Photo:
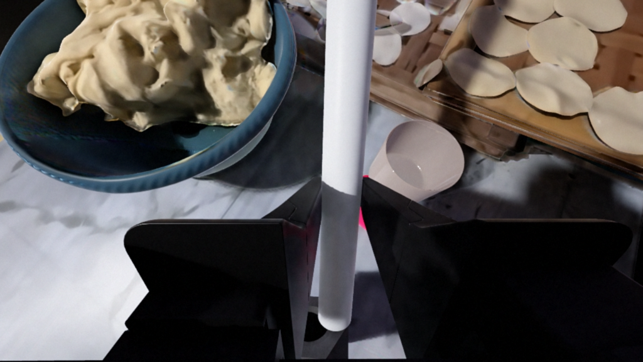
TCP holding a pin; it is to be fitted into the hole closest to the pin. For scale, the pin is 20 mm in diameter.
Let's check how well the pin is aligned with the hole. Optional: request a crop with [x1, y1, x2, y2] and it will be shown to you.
[250, 182, 430, 362]
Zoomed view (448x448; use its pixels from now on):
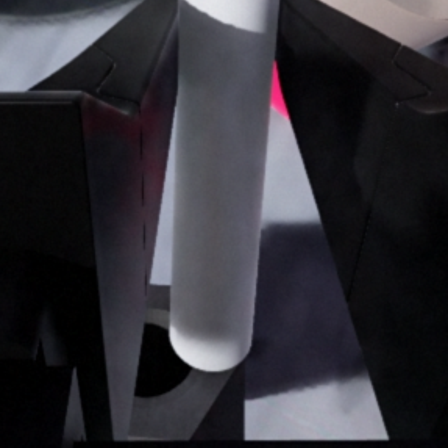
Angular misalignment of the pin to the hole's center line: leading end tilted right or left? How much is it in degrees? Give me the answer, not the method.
3 degrees left
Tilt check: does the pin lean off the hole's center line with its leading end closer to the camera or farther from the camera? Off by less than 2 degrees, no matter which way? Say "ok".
ok
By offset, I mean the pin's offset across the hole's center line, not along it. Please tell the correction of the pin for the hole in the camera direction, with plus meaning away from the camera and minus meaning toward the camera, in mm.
-2.1 mm
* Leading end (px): (210, 333)
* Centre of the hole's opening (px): (148, 349)
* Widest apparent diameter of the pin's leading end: 83 px
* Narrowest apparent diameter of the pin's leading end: 72 px
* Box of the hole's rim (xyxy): [100, 308, 196, 397]
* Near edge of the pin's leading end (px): (214, 372)
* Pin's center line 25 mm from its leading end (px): (215, 247)
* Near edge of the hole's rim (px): (147, 397)
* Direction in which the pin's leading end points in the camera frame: [-0.03, 0.96, 0.27]
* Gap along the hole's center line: 1.6 mm
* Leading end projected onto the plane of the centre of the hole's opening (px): (210, 338)
